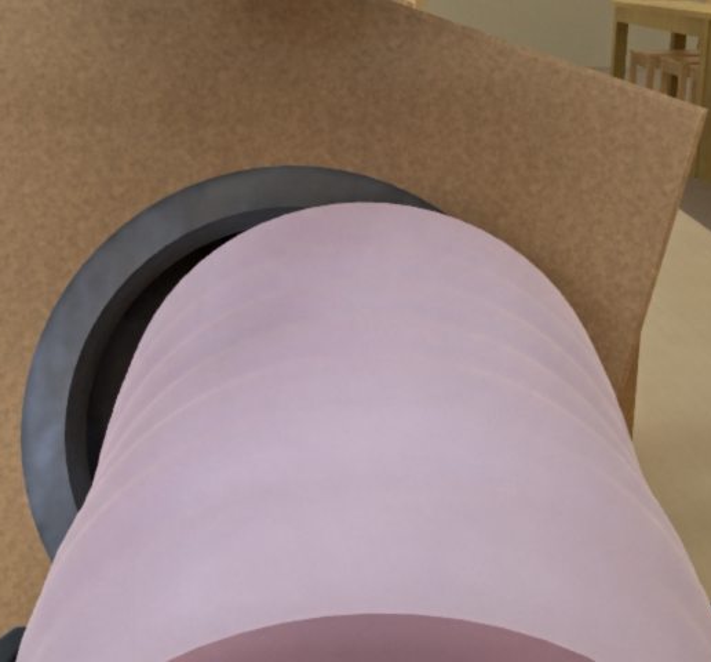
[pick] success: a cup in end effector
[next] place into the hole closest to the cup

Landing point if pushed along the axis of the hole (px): (363,438)
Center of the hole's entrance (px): (294,430)
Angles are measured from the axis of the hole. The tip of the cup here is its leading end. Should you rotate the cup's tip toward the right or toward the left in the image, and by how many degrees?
Toward the left, 3°
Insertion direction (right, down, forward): [-0.07, 0.08, 0.99]
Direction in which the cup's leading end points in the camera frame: [-0.01, -0.30, 0.95]
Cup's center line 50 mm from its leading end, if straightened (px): (385,447)
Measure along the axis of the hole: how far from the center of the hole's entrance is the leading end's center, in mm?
Can't tell exactly from nearly end-on: roughly 9 to 29 mm. A side view would help.
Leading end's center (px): (366,439)
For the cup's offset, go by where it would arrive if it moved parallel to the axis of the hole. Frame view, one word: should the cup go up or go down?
up
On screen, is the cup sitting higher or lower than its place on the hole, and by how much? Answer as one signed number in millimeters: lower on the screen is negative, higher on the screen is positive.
-1.4 mm
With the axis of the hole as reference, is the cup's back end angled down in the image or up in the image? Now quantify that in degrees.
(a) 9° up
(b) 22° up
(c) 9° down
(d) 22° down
d
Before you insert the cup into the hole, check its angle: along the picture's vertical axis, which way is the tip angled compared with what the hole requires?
Up
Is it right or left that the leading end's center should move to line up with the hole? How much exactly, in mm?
Left, 11.8 mm
